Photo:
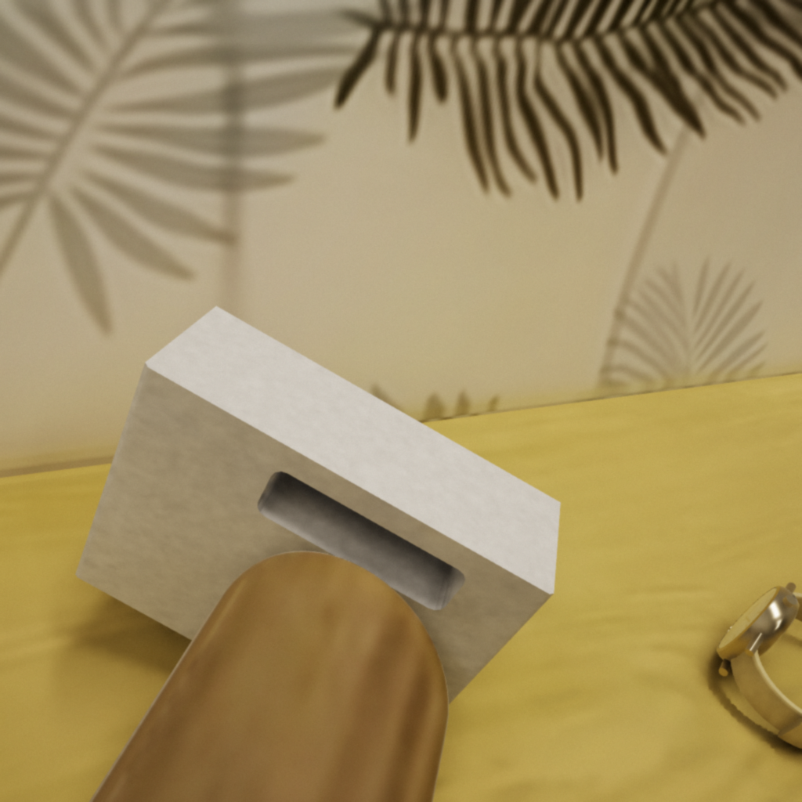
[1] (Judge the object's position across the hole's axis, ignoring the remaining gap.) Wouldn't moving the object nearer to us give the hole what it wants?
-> Yes

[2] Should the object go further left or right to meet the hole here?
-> left

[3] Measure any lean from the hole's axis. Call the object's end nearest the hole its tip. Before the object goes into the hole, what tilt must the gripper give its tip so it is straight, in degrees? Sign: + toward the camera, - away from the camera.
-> +1.6°

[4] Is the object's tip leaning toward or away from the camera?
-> It's leaning away from the camera.

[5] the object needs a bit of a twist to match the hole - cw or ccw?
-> ccw
